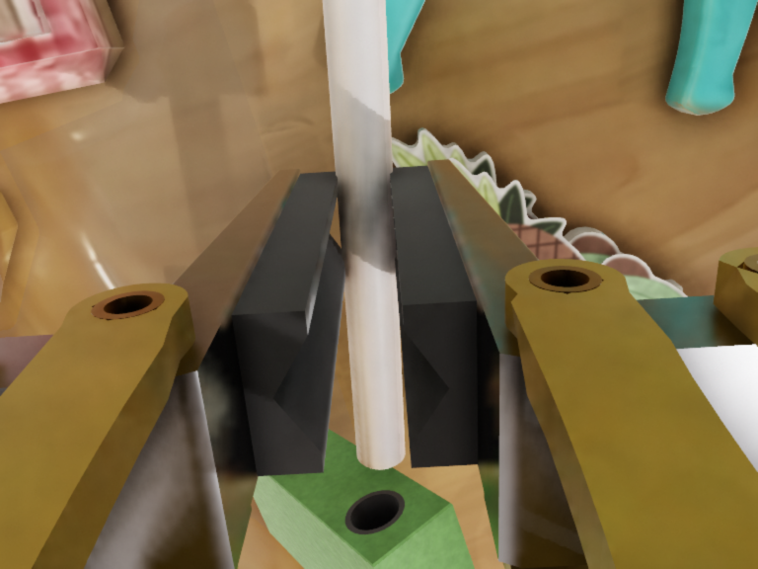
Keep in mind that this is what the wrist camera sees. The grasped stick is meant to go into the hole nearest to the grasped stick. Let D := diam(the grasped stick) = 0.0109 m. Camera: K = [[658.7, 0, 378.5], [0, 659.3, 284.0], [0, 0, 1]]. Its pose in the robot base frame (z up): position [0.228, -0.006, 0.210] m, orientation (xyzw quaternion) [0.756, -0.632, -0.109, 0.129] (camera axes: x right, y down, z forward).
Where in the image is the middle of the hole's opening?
(374,511)
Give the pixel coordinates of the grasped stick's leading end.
(381,456)
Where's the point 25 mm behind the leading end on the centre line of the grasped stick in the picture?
(375,358)
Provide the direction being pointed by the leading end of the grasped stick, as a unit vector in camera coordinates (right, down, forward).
[0.05, 0.93, 0.36]
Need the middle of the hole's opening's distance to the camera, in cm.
16.0 cm
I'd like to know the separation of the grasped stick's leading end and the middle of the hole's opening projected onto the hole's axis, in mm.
11.6
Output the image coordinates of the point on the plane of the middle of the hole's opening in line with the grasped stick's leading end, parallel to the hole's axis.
(396,496)
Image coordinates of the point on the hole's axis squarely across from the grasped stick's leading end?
(358,470)
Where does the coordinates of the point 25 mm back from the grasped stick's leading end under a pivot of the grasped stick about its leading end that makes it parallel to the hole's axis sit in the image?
(345,361)
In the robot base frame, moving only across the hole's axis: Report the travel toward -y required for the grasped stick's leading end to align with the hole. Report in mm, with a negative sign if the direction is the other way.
-4.7
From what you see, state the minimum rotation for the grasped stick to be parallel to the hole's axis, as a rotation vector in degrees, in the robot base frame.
[-1, 2, 15]
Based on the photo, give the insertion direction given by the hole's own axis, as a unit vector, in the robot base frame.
[-0.88, -0.47, 0.00]
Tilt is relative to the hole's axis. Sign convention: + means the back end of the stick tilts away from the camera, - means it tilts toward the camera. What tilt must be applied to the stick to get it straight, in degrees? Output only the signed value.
+5
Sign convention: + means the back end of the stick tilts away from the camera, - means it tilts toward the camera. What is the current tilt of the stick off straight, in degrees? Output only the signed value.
-5
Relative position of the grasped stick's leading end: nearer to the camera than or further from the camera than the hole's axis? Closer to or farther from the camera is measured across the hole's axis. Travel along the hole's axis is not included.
Further
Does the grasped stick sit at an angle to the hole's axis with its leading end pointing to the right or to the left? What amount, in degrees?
14° left
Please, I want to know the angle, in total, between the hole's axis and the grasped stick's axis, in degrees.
15
